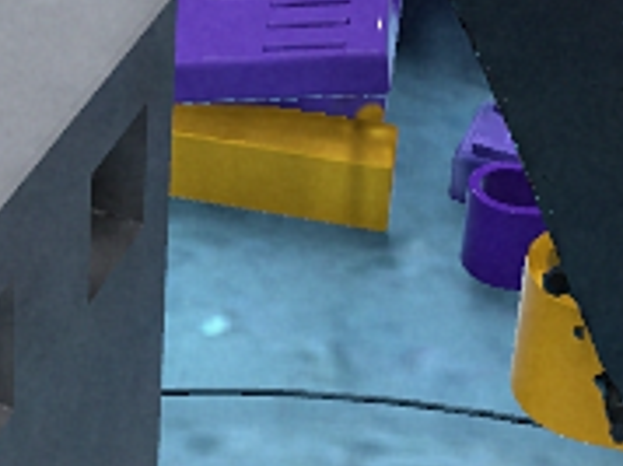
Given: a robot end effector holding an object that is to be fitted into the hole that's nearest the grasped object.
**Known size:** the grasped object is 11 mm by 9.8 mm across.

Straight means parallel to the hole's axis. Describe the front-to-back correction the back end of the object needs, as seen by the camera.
Leaning toward the camera
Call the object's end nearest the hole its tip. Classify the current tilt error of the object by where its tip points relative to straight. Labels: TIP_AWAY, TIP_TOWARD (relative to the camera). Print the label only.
TIP_TOWARD
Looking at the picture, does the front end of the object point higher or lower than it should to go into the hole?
lower
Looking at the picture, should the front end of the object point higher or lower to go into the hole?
higher
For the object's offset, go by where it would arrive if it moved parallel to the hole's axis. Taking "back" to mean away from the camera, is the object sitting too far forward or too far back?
too far forward
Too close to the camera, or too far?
Too close.
